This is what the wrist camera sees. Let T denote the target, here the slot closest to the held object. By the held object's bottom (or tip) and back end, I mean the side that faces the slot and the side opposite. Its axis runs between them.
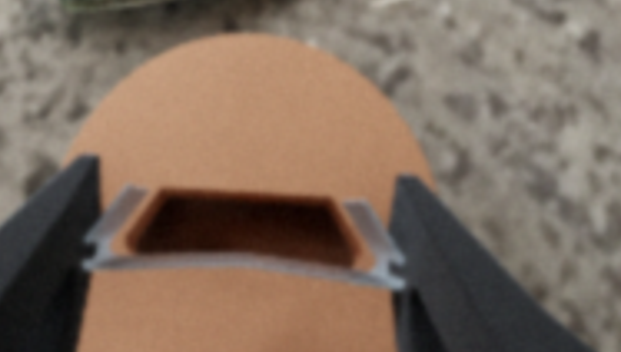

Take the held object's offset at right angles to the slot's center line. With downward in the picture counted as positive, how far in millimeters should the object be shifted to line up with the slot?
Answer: -2.6 mm
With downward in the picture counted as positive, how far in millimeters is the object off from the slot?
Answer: +2.6 mm
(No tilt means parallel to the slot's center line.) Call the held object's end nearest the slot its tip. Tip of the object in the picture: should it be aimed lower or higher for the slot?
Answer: lower
